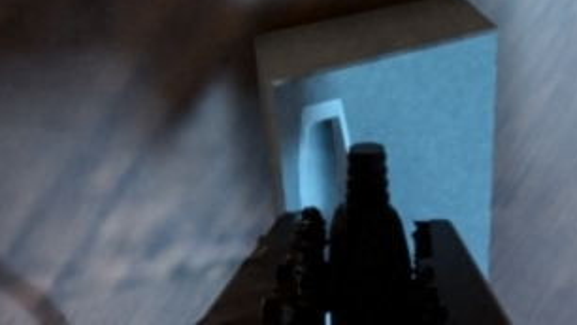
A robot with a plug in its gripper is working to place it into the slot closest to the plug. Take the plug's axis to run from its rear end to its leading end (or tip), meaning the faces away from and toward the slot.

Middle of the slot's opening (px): [330, 220]
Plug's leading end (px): [351, 279]
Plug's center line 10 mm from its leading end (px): [374, 315]
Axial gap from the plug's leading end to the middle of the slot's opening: 18.7 mm
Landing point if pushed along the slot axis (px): [317, 192]
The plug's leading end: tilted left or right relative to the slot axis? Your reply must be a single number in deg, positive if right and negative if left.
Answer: -6
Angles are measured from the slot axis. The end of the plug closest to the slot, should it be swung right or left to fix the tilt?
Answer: It should be swung right.
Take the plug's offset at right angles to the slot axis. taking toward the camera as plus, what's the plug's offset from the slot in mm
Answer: +7.4 mm
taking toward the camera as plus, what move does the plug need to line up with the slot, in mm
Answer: -7.4 mm
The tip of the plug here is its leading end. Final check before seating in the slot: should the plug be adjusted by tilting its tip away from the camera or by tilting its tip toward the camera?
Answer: It should be adjusted by tilting its tip 20° toward the camera.
